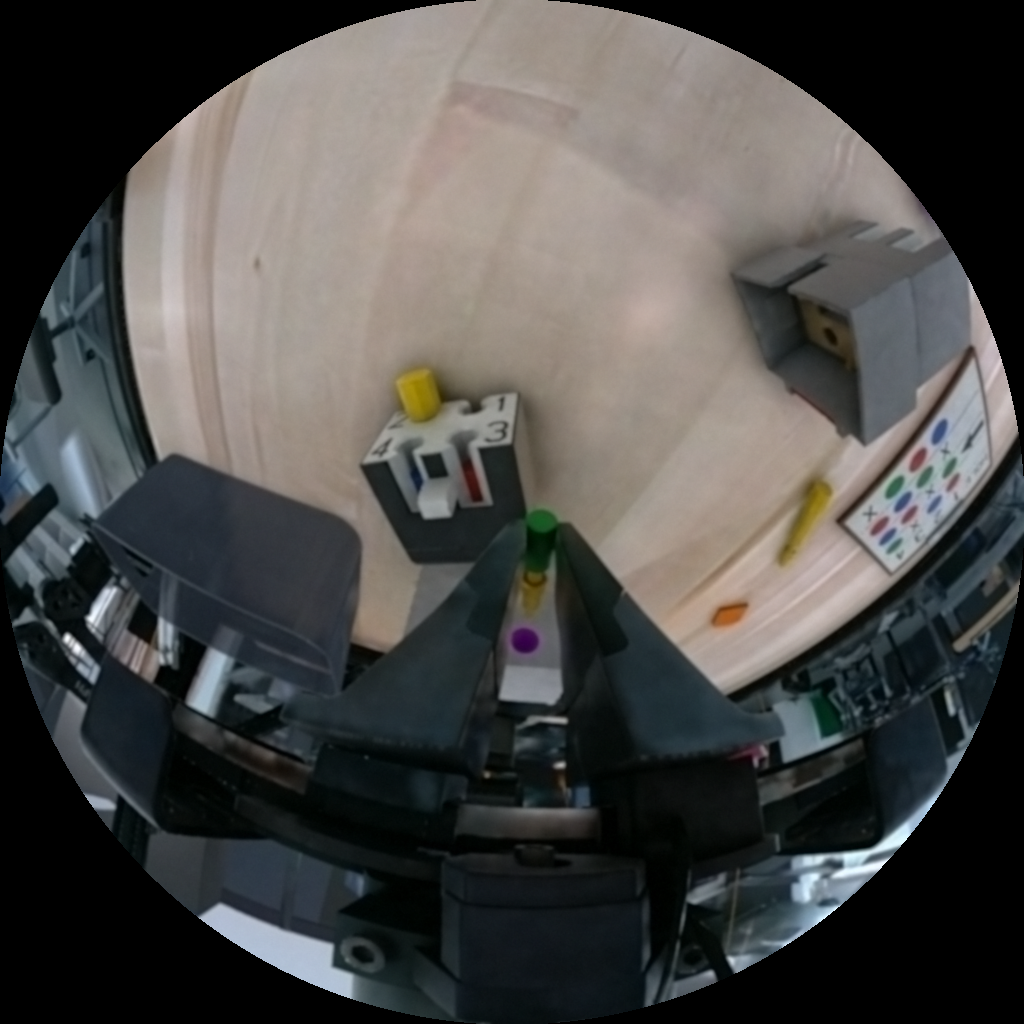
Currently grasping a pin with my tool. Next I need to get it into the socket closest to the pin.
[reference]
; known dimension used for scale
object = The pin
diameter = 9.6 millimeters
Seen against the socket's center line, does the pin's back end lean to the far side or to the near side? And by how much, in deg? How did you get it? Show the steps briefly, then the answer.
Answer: If it were straight, the pin would be seen about 30° from end-on
It's seen about 30° from end-on
Its back end leans 30 - 30 = 0°
So: 0 deg

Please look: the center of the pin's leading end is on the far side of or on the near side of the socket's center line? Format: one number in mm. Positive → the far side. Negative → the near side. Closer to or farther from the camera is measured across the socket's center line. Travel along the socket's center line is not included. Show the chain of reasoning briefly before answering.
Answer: Leading end at (529, 617), socket at (524, 640)
Gap along the axis ≈ 25.8 mm
Pushed straight in, it lands at (521, 643)
Its miss has a component of 3.8 px to the near side
Scale that way ≈ 1.89 px/mm
Offset = 3.8 / 1.89 = 2.0 mm
So: -2.0

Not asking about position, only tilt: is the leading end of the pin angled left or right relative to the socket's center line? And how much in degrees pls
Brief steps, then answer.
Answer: Leading end at (529, 617)
50 mm back along its center line: (540, 533)
If it were straight, that would be at (550, 536)
The difference has a component of 10.6 px left
At about 3.36 px/mm, that's 10.6 / 3.36 = 3.2 mm
Its back end leans asin(3.2 / 50) = 4° that way, so its leading end points right
So: Right, 4 deg
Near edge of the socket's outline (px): (521, 651)
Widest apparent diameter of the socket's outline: 26 px
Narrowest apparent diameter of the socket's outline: 23 px
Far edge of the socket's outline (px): (527, 629)
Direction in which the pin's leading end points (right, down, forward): [-0.03, 0.73, 0.68]
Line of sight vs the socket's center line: 26 deg
